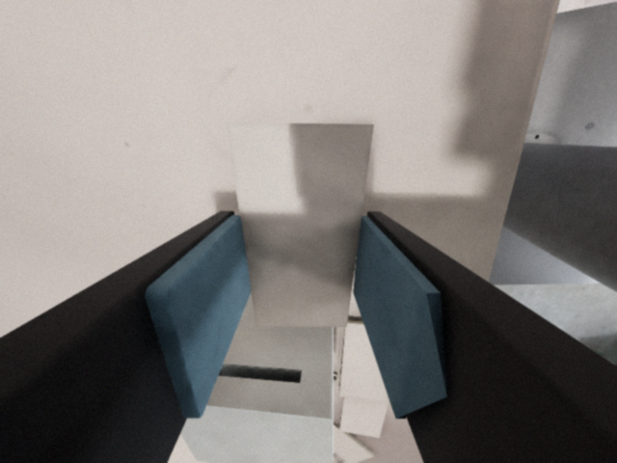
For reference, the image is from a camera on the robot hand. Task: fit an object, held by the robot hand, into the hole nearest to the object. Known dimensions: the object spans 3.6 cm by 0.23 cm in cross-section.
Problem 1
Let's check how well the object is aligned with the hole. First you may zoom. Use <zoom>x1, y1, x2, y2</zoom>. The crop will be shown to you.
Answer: <zoom>70, 50, 440, 420</zoom>
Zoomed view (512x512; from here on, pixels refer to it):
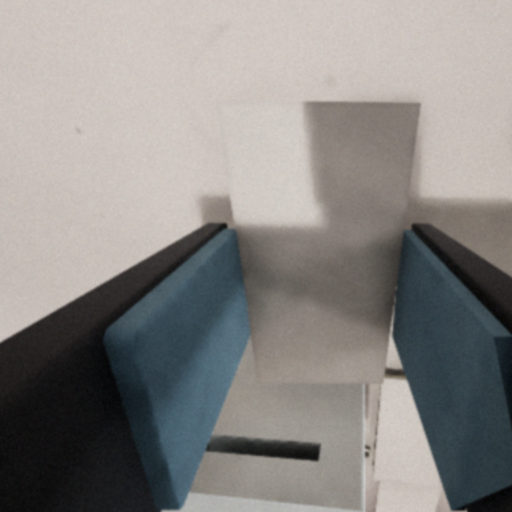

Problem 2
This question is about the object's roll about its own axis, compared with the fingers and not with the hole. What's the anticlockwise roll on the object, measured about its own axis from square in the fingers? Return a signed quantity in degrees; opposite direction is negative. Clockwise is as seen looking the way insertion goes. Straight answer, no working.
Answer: 0.0

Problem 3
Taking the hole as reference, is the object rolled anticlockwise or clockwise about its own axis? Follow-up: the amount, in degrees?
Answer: Anticlockwise, 6.9°

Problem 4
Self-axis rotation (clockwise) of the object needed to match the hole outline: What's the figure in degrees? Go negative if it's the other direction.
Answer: 6.9

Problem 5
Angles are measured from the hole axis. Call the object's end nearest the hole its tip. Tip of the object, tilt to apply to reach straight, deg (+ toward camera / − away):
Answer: 3.1°

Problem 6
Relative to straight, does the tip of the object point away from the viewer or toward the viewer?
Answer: away

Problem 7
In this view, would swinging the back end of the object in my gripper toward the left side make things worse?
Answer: No

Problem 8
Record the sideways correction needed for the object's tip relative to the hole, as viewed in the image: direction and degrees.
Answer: Right, 2.8°
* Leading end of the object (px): (320, 380)
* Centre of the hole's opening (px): (258, 446)
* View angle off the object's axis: 39.4°
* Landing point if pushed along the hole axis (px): (325, 433)
